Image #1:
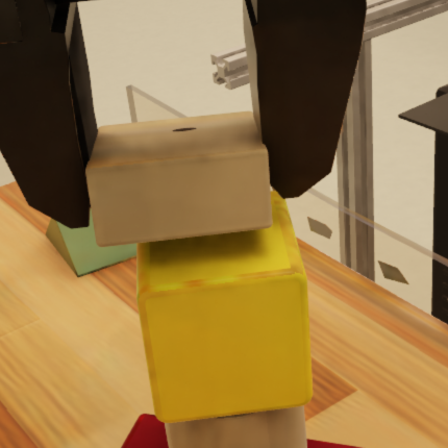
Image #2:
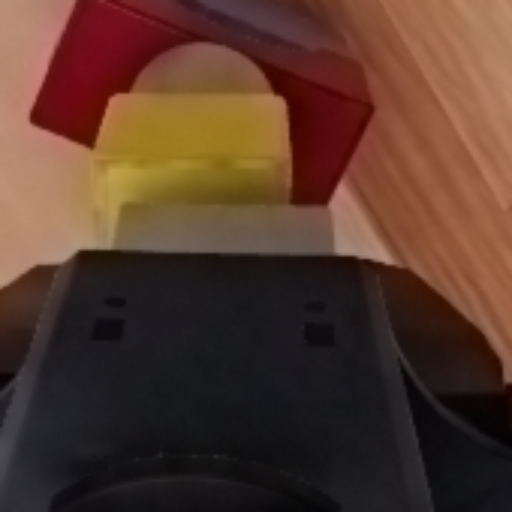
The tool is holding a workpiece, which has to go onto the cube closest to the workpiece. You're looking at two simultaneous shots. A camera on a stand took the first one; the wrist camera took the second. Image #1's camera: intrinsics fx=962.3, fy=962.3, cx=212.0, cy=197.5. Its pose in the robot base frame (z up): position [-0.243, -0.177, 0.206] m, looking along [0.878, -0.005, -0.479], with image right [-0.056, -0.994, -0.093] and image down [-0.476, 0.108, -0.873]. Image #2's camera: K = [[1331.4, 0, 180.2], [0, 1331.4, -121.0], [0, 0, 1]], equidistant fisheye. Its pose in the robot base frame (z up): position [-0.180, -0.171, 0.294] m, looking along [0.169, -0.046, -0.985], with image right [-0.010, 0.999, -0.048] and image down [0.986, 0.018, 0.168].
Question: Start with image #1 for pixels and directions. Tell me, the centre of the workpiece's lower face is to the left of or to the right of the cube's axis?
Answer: left

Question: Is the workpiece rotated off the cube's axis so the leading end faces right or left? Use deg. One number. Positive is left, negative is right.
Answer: 0

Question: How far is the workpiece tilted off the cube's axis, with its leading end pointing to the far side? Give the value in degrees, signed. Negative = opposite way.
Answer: -11

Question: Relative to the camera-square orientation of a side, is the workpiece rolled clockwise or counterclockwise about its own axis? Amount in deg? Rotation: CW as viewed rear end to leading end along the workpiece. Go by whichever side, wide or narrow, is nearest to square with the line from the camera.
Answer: clockwise, 1 degree

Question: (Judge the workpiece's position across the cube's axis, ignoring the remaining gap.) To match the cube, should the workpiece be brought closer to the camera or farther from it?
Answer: Closer

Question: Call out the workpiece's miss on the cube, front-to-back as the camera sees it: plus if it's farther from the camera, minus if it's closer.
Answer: +3.4 mm
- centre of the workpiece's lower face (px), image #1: (184, 211)
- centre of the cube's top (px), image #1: (215, 233)
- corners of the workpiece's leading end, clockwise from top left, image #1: (107, 196), (258, 179), (273, 229), (96, 249)
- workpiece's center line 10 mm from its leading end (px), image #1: (177, 158)
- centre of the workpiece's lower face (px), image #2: (223, 285)
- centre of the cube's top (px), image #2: (189, 254)
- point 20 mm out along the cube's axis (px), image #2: (183, 319)
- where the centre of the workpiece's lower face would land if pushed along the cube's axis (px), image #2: (224, 275)
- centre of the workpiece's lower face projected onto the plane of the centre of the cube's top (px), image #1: (186, 227)
